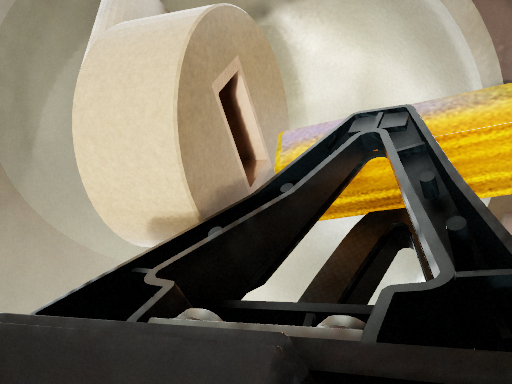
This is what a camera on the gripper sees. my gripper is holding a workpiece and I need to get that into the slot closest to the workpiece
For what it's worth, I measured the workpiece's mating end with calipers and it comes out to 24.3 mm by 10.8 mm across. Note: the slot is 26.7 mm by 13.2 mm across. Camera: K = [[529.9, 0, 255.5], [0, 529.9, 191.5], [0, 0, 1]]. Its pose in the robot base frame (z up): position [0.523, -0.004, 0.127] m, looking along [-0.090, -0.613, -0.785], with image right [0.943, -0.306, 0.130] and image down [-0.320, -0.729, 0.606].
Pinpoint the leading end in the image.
[288, 179]

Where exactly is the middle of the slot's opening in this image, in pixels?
[244, 129]

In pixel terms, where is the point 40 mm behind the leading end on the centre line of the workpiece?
[459, 153]

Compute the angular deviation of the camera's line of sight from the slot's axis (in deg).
63°

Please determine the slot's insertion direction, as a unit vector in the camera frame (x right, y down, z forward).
[-0.90, 0.01, 0.44]

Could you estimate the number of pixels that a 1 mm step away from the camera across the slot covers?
1.8

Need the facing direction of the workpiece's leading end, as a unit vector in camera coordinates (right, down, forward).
[-0.93, 0.13, 0.35]

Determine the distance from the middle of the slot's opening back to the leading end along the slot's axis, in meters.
0.010 m

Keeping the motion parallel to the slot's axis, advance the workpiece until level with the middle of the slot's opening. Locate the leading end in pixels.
[253, 179]

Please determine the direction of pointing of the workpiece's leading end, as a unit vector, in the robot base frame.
[-0.95, -0.03, -0.32]

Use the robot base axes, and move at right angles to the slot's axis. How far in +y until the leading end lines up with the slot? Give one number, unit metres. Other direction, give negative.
0.012

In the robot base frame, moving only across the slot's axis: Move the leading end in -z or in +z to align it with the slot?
-z

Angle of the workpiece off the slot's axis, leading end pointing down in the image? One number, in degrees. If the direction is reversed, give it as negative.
7

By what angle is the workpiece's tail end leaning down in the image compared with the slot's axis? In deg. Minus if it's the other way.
-7

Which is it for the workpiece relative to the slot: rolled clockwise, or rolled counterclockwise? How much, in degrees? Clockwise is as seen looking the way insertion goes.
counterclockwise, 17°

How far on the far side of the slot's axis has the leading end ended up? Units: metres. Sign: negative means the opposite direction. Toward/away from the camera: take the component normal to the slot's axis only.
0.003

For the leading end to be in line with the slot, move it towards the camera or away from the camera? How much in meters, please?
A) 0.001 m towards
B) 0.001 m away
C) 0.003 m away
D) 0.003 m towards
D

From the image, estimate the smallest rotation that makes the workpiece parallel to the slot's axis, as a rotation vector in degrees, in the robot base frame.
[1, -9, -1]

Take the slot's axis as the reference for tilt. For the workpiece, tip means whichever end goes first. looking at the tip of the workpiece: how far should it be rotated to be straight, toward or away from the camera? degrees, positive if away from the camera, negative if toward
+6°

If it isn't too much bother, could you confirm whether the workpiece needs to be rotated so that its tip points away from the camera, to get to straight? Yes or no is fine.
Yes
